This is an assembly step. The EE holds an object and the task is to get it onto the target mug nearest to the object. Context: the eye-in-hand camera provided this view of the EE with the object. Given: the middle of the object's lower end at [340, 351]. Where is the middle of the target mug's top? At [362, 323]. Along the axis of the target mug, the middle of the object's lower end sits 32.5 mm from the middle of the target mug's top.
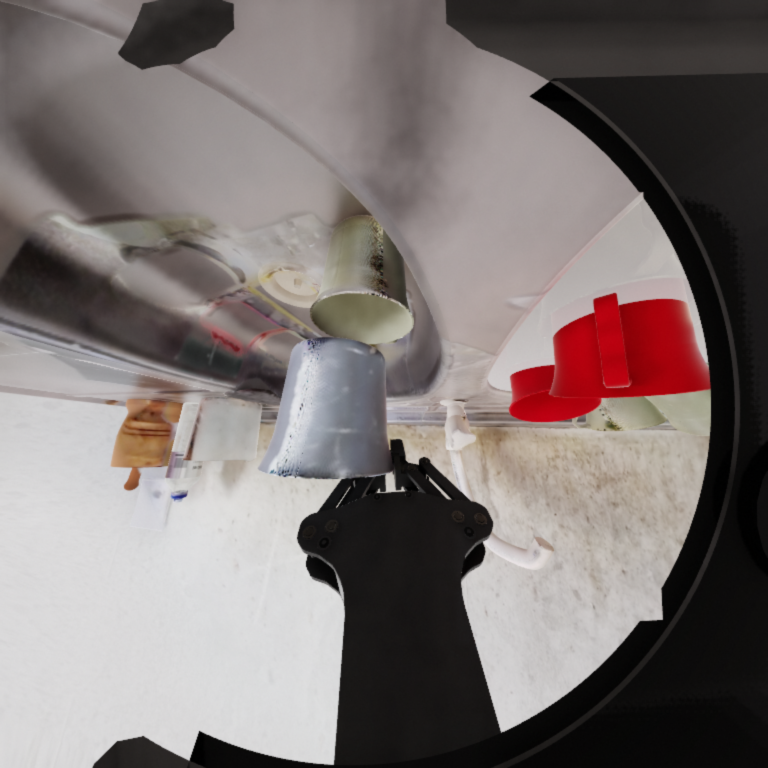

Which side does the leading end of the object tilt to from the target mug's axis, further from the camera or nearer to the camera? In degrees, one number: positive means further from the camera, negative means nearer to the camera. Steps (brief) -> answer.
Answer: If it were straight, the object would be seen about 69° from end-on
It's seen about 71° from end-on
Its rear end leans 71 - 69 = 2° further from the camera, so its leading end points nearer to the camera
Answer: -2
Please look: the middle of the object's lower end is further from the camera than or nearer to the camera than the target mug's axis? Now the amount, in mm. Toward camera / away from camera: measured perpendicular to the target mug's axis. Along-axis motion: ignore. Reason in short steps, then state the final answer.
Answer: Leading end at [340, 351], target mug at [362, 323]
Gap along the axis ≈ 32.5 mm
Pushed straight on, it lands at [343, 314]
Its miss has a component of 7.6 px nearer to the camera
Scale that way ≈ 0.61 px/mm
Offset = 7.6 / 0.61 = 12.5 mm
Answer: nearer, 12.5 mm
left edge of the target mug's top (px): [309, 318]
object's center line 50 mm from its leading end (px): [335, 416]
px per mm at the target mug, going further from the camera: 0.6
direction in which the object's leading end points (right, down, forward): [0.03, -0.98, 0.21]
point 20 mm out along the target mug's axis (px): [361, 345]
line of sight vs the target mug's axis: 61°
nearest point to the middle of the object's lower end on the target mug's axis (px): [360, 358]
